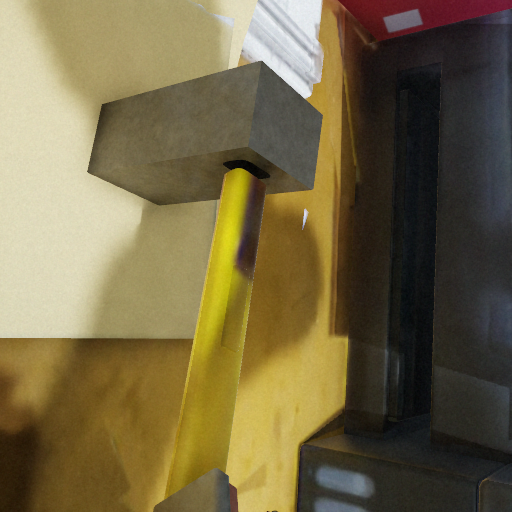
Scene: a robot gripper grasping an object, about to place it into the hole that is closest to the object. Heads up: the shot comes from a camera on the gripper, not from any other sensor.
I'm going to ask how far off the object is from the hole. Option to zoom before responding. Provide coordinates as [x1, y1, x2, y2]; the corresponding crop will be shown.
[170, 150, 350, 330]
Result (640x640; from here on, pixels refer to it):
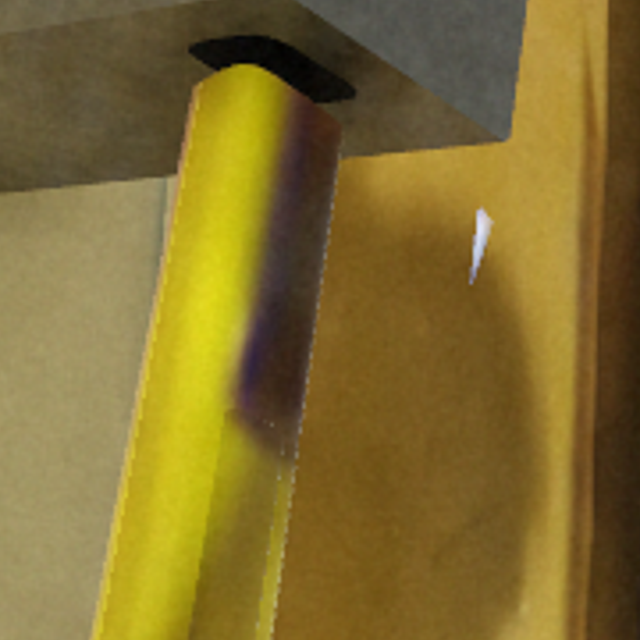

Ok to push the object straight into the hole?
Not yet. Tilt the object's rear end 15 degrees away from the camera, pivoting on its leading end. Roll it 11 degrees clockwise, as seen from its rear end. Move the object 2.4 mm towards the camera. Then push it straight in.
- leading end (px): (271, 94)
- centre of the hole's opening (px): (273, 71)
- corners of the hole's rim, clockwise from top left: (173, 45), (268, 30), (371, 97), (278, 108)
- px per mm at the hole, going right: 11.1
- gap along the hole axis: 1.3 mm
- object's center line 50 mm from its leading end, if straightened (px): (186, 636)
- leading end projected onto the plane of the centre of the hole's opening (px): (273, 81)
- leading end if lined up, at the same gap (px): (271, 85)
